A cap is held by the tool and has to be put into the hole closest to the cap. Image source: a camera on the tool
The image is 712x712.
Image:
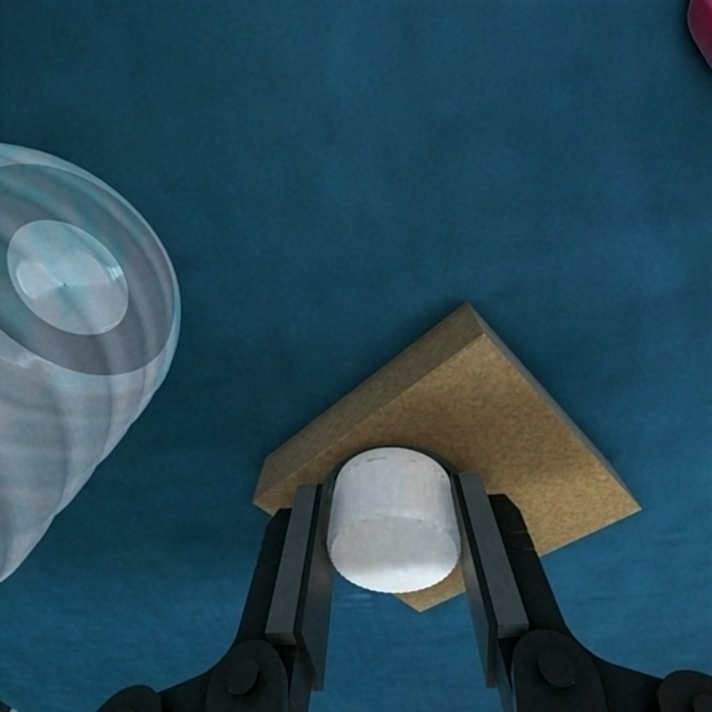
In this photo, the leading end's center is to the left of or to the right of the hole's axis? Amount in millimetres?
0 mm

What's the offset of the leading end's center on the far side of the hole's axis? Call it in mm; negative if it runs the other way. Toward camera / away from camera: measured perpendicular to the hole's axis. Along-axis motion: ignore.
-5

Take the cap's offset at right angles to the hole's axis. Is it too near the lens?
Yes

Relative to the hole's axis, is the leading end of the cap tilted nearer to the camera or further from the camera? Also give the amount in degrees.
0°
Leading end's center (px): (391, 489)
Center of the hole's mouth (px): (393, 499)
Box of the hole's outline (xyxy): [328, 451, 459, 541]
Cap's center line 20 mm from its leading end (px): (394, 556)
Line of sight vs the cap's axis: 49°
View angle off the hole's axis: 50°
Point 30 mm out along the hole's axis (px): (400, 607)
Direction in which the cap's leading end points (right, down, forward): [0.04, -0.51, 0.86]
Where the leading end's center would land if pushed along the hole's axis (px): (391, 487)
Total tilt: 1°
